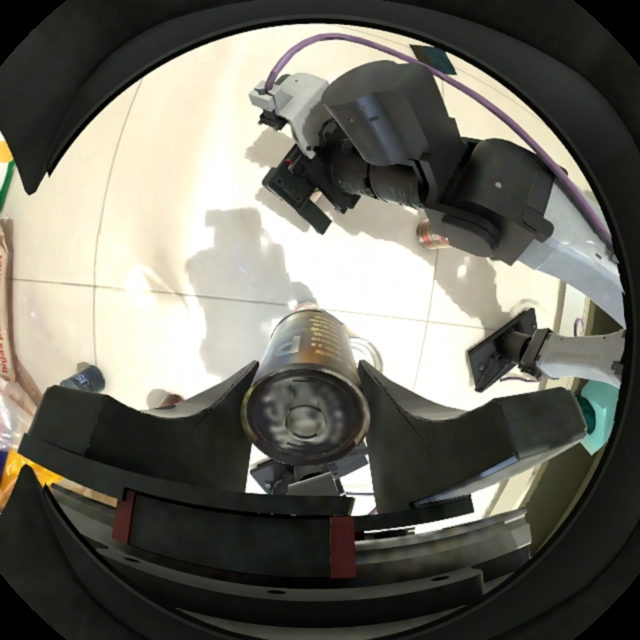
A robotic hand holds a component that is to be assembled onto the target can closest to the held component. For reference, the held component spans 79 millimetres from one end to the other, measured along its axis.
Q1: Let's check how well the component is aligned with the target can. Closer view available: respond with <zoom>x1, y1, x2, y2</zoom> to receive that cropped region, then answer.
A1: <zoom>150, 180, 430, 460</zoom>
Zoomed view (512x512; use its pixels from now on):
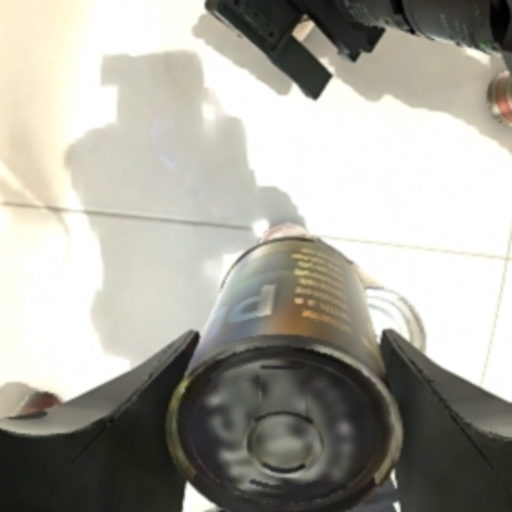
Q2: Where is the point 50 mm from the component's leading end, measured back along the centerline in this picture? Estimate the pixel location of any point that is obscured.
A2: [288, 380]
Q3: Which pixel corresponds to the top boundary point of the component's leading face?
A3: [292, 235]
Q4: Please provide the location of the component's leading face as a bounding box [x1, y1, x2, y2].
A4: [219, 235, 367, 371]
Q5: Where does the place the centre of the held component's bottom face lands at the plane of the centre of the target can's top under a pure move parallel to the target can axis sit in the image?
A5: [290, 301]
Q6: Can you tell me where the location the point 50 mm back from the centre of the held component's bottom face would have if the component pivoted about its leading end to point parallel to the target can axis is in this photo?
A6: [319, 355]
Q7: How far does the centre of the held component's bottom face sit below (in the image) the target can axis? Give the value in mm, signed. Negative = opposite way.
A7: -22.1
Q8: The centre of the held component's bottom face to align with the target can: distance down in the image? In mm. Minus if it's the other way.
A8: 22.1
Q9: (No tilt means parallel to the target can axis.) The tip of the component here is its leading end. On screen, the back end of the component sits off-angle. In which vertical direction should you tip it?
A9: Up
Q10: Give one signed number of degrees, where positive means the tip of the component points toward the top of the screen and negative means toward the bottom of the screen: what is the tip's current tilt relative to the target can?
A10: 8
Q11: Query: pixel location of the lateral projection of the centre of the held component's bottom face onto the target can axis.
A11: [370, 359]
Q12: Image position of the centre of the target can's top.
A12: [364, 351]
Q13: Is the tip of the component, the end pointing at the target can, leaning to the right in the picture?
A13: Yes
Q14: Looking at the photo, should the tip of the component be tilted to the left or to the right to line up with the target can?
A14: To the left.
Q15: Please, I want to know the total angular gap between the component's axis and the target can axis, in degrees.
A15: 13°
